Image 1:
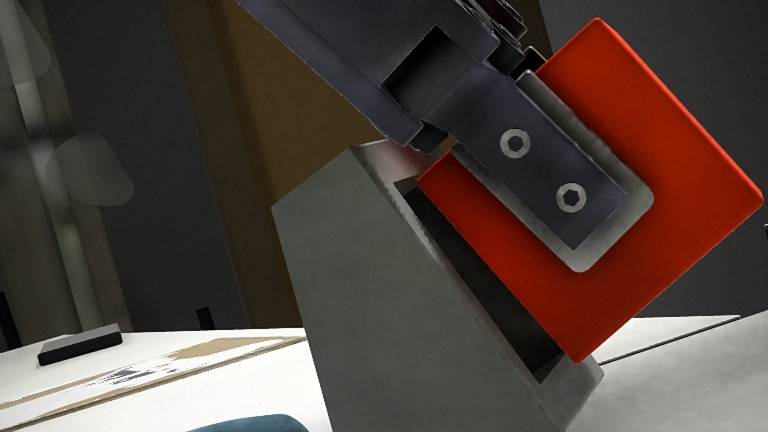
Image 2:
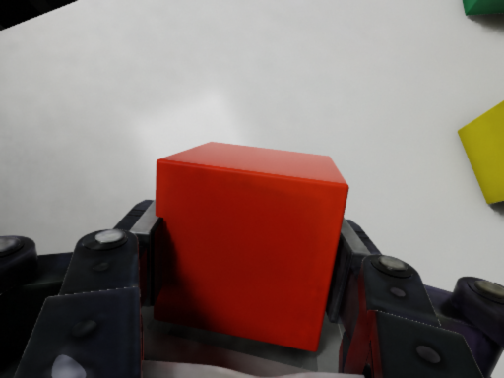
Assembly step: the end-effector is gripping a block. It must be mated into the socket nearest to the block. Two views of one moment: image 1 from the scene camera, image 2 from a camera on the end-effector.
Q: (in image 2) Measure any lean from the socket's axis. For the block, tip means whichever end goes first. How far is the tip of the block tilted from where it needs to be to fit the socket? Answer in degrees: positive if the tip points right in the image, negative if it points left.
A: +4°
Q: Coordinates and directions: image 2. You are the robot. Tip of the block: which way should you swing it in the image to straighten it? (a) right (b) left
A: b
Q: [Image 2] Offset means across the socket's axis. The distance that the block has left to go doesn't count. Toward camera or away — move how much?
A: 2.2 mm toward the camera.
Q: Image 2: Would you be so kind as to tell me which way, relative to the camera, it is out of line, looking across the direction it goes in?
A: Away from the camera
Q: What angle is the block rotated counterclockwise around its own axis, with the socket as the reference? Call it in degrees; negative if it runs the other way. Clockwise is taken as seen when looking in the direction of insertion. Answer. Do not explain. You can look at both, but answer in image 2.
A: -1
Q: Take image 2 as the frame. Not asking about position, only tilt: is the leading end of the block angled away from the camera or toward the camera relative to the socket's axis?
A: away
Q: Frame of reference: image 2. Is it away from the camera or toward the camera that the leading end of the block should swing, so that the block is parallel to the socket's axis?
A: toward
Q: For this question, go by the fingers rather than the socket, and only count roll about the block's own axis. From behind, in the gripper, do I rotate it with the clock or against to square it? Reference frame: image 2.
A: against
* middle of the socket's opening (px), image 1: x=488, y=268
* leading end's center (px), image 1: x=510, y=265
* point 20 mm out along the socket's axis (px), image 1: x=562, y=213
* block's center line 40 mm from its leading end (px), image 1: x=651, y=139
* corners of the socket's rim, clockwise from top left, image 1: x=392, y=182, x=442, y=165, x=573, y=344, x=539, y=385
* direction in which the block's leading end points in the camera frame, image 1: [-0.73, 0.66, 0.17]
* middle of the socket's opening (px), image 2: x=243, y=303
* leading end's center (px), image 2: x=246, y=289
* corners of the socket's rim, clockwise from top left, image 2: x=197, y=261, x=308, y=286, x=318, y=372, x=145, y=328
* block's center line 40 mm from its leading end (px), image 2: x=258, y=184
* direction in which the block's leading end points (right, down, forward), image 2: [-0.10, 0.96, 0.26]
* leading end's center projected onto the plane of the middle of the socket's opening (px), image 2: x=244, y=300
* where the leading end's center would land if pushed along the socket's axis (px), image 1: x=494, y=276
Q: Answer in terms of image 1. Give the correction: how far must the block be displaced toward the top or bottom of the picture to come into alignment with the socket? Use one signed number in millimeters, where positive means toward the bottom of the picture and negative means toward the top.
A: -2.2 mm
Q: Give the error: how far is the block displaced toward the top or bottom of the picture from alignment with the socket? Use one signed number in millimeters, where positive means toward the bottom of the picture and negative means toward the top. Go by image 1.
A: +2.2 mm
